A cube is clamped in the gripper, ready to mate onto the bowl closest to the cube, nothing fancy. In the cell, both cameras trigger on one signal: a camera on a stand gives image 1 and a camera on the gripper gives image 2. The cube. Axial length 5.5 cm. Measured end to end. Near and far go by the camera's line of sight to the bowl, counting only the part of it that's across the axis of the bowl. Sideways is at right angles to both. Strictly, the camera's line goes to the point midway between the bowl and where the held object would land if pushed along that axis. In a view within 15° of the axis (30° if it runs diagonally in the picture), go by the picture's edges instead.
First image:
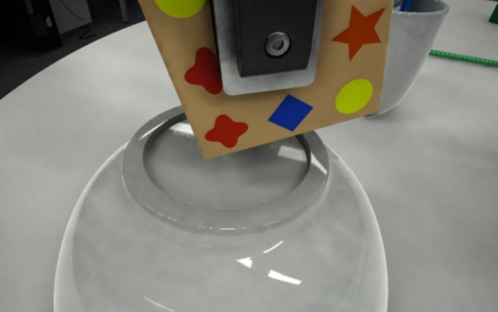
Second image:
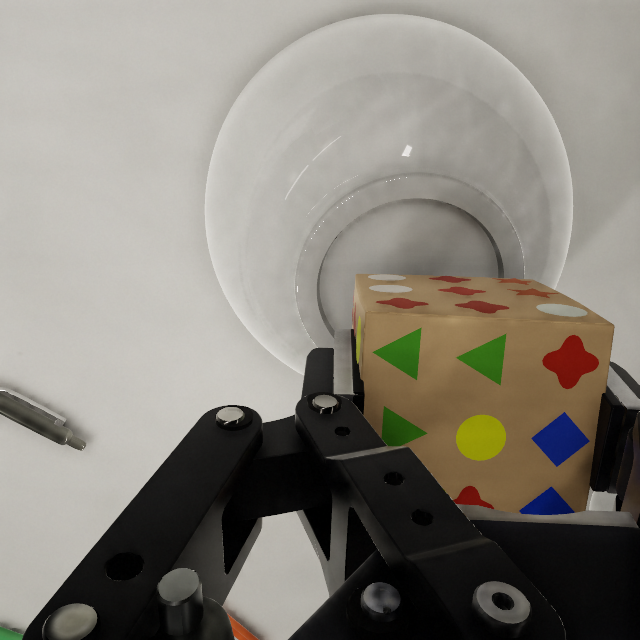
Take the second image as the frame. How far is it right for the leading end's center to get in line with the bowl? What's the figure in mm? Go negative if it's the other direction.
-0.4
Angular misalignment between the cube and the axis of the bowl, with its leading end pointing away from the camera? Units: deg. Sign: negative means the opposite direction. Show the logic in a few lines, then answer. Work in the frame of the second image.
If it were straight, the cube would be seen about 34° from end-on
It's seen about 20° from end-on
Its rear end leans 34 - 20 = 14° closer to the camera, so its leading end points farther from the camera
So: 14
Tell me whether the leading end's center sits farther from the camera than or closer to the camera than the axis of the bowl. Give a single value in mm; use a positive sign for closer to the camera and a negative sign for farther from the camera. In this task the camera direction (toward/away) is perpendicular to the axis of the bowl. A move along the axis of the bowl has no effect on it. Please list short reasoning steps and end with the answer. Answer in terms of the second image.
The second image: leading end at (437, 361), bowl at (408, 285)
The first image: leading end at (270, 92), bowl at (228, 153)
Let g be the gap along the axis, d the offset away from the second image's camera, and s the offset to the right in the second image
s ≈ 0.4 mm
In the second image it looks 24.8 mm out along the axis: 0.44 g + 0.9 d = 24.8
In the first image it looks 21.9 mm out along the axis: 0.78 g + 0.33 d + 0.53 s = 21.9
Solving: g = 20.4 mm, d = 17.6 mm
So: -17.6
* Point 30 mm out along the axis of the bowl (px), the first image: (228, 77)
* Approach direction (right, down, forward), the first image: [-0.05, 0.78, 0.63]
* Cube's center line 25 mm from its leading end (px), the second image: (452, 389)
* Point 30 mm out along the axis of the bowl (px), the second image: (424, 330)
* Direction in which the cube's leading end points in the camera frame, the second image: [0.02, -0.24, 0.97]
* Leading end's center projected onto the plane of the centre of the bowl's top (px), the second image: (426, 329)
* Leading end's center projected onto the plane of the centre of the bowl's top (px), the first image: (265, 138)
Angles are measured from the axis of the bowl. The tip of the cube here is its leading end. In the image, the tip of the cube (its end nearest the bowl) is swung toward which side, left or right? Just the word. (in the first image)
right
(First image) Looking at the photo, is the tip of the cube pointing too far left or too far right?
It's pointing too far right.
